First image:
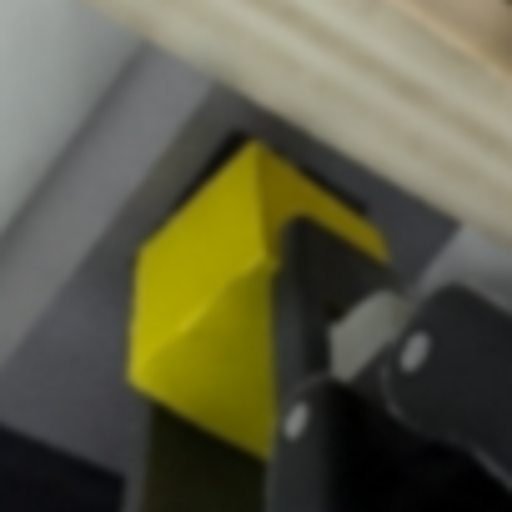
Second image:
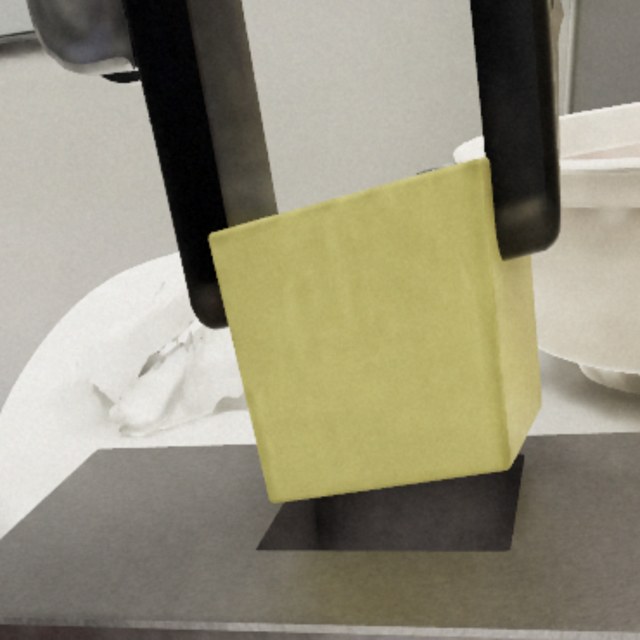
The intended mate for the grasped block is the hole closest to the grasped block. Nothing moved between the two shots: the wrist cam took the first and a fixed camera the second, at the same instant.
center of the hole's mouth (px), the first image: (251,235)
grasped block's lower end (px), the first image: (259,242)
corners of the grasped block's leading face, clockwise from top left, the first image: (137,250), (253,136), (382,233), (265,338)
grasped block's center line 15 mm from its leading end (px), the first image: (265,301)
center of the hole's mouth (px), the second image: (397,499)
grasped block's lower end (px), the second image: (411,454)
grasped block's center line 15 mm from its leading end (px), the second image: (393,330)
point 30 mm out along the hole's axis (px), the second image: (389,244)
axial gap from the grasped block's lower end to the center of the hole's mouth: 5.6 mm
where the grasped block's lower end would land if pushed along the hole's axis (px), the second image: (412,496)
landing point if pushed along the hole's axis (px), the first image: (252,224)
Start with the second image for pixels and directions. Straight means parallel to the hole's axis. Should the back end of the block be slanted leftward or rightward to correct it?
It should be slanted rightward.
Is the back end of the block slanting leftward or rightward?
It slants leftward.
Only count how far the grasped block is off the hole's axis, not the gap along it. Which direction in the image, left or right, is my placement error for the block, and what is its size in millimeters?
Right, 2.0 mm
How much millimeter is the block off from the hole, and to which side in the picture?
2.0 mm to the right
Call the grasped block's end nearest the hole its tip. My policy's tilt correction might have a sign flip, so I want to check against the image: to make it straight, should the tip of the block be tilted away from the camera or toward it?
The tip should be tilted away from the camera.
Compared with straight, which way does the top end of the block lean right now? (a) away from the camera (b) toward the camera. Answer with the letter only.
a
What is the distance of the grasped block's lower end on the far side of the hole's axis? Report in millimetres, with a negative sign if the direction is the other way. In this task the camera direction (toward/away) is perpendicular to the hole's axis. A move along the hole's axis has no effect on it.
0.8
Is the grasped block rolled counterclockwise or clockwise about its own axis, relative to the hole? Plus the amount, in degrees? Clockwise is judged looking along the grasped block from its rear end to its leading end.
4° clockwise
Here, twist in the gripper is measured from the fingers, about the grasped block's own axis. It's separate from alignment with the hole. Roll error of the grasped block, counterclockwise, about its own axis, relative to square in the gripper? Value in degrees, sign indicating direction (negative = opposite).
-5
